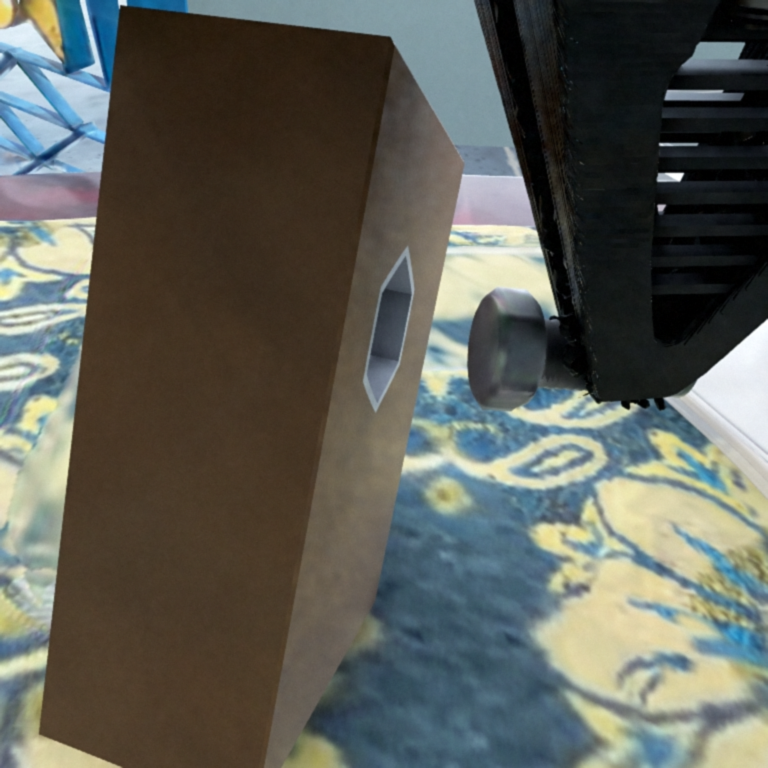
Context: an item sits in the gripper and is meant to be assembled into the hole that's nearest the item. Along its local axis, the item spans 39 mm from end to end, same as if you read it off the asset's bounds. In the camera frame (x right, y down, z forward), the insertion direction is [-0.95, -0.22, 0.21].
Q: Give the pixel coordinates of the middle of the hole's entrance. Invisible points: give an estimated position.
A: (391,330)
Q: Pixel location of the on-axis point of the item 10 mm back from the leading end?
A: (536,352)
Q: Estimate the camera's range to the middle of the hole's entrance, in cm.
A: 11.9 cm
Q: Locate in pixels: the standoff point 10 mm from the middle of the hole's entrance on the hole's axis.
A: (444,342)
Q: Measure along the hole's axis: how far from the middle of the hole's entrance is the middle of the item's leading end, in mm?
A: 16.8 mm
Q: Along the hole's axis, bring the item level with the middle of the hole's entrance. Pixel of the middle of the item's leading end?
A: (389,328)
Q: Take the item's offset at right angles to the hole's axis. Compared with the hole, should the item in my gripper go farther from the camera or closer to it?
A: It should go farther from the camera.
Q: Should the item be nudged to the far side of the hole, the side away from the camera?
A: Yes
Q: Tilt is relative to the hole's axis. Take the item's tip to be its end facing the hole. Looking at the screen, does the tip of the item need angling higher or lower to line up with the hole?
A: Higher
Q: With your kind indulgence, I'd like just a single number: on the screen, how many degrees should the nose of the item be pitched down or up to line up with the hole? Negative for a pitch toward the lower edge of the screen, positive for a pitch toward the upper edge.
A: +7°
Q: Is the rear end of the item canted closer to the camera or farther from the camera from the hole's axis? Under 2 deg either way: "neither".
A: Farther
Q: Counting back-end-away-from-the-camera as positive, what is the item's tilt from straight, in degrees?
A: 22 degrees
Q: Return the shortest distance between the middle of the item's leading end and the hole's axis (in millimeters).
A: 1.7
